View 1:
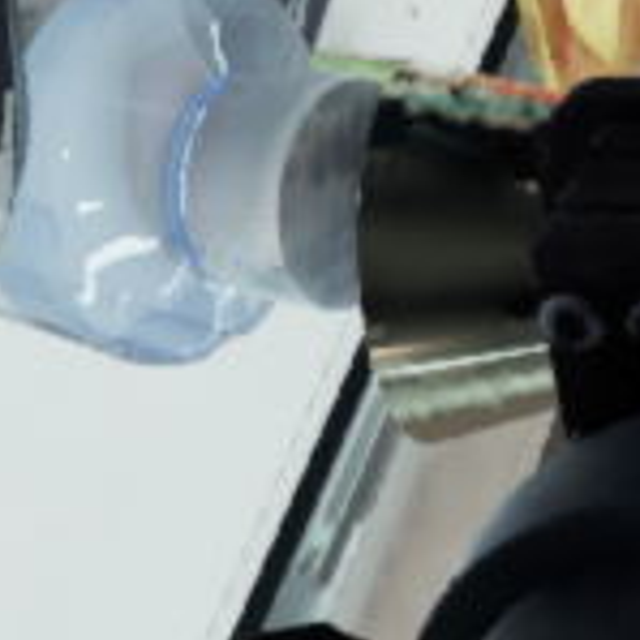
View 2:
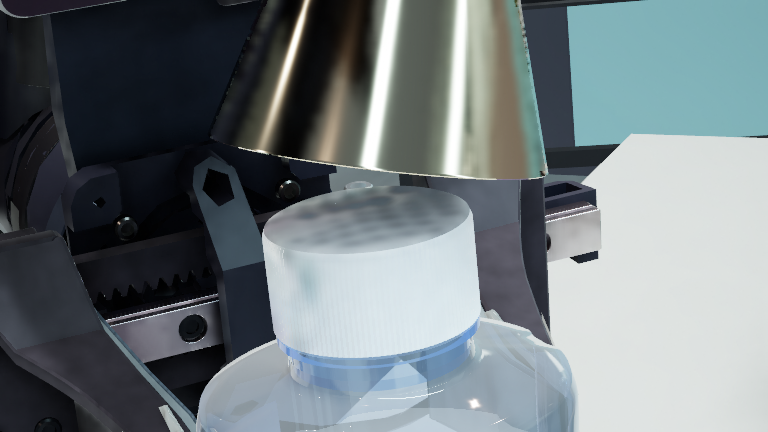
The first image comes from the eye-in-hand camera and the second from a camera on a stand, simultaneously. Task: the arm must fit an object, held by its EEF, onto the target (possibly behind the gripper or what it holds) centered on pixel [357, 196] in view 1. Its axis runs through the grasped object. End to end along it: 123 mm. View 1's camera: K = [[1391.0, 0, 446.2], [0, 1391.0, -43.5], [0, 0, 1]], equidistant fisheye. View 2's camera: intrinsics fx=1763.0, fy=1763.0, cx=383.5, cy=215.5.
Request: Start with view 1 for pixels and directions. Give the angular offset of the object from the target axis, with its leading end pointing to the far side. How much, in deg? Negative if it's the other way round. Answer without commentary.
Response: -12
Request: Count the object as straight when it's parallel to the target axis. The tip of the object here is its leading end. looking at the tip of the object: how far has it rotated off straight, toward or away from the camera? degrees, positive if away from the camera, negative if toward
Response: -12°
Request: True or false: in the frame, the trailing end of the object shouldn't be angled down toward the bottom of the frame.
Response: False
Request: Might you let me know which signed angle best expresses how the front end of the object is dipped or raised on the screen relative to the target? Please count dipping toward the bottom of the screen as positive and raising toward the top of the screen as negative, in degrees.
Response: +11°
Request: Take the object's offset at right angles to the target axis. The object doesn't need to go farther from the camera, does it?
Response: No, it doesn't.
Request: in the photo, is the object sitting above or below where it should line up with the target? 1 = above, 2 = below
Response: 2
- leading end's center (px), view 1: (431, 252)
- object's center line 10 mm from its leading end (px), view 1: (502, 250)
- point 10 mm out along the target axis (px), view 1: (417, 206)
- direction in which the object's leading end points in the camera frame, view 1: [-0.94, 0.09, 0.32]
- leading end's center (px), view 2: (377, 153)
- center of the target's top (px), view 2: (366, 214)
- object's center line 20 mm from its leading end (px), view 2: (392, 22)
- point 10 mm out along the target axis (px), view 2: (360, 153)
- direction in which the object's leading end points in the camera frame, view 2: [-0.11, 0.98, 0.13]
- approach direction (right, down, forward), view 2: [0.09, 0.95, 0.31]
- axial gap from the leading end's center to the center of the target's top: 11.6 mm
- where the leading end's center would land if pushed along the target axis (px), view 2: (384, 224)
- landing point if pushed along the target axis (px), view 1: (362, 239)
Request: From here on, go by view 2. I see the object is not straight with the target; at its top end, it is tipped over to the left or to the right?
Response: It is tipped to the right.
